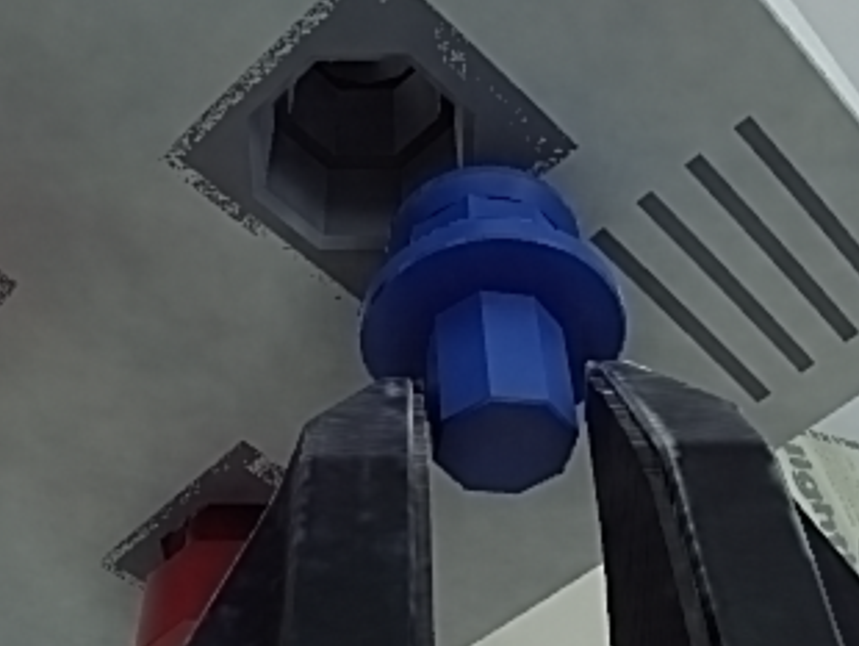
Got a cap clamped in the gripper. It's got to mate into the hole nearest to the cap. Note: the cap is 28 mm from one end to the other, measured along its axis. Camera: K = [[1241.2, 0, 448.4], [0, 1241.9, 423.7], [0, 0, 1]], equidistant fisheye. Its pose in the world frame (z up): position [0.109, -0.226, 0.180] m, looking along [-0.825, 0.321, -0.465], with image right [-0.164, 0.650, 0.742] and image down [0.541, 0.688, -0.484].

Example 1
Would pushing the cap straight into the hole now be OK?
No. Swing the cap's tail end 5° nearer to the camera, pivoting on its leading end. Move the cap 11 mm to the left and 8 mm nearer to the camera. Then slide it straight in.
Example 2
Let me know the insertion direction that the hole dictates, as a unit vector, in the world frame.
[-0.97, -0.24, -0.06]
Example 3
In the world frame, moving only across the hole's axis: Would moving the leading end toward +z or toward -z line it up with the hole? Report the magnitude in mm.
3 mm -z
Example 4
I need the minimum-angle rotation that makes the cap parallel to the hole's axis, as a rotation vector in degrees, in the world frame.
[1, -3, -4]
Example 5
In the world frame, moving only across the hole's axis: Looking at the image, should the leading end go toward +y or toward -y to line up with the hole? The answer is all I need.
-y
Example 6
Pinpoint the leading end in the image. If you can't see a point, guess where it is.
[482, 231]
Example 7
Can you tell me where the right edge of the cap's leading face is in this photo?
[571, 227]
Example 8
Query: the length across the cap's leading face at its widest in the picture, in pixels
180
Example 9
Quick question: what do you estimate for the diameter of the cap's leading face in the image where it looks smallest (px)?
141
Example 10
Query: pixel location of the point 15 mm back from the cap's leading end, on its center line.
[493, 338]
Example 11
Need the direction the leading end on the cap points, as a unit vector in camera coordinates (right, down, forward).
[-0.05, -0.72, 0.69]
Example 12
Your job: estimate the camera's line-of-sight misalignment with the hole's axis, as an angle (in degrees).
29
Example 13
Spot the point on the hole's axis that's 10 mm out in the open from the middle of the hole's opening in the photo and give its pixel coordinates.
[359, 209]
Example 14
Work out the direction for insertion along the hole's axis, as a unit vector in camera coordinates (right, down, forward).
[-0.04, -0.66, 0.75]
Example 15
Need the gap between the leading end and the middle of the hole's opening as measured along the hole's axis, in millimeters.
2
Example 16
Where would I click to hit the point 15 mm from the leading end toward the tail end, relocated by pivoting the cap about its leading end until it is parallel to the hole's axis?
[493, 326]
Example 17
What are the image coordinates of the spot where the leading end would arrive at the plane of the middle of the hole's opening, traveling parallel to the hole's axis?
[480, 220]
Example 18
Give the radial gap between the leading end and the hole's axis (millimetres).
14
